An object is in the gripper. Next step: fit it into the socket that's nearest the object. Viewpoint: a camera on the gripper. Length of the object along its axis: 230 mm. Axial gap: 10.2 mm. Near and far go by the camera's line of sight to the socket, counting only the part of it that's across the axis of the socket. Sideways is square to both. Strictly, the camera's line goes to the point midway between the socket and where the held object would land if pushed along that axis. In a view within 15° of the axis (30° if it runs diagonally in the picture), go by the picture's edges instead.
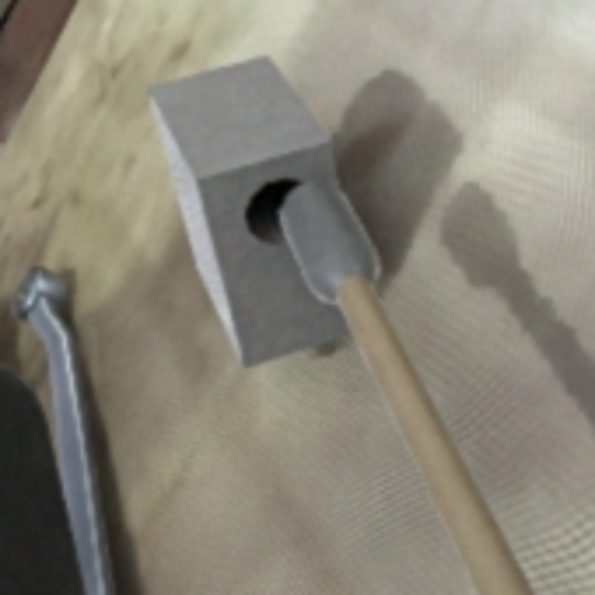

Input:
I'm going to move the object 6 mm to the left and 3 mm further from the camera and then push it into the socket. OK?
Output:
Not yet. Tilt the object's back end 3.8 degrees to the right, pivoting on its leading end. Then make that move, and push it straight in.
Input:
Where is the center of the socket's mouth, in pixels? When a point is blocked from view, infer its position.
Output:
(281, 212)
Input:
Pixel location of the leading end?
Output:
(313, 211)
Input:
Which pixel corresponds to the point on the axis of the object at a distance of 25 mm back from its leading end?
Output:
(349, 282)
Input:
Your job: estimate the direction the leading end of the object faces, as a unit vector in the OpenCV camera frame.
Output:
[-0.32, -0.63, 0.70]
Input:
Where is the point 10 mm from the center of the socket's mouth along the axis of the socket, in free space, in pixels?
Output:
(296, 236)
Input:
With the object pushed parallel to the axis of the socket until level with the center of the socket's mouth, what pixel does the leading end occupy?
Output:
(297, 187)
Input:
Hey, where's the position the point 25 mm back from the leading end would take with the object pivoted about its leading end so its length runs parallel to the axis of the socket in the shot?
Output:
(357, 278)
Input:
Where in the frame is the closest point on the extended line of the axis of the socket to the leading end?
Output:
(296, 236)
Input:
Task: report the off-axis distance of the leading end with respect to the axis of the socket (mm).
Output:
6
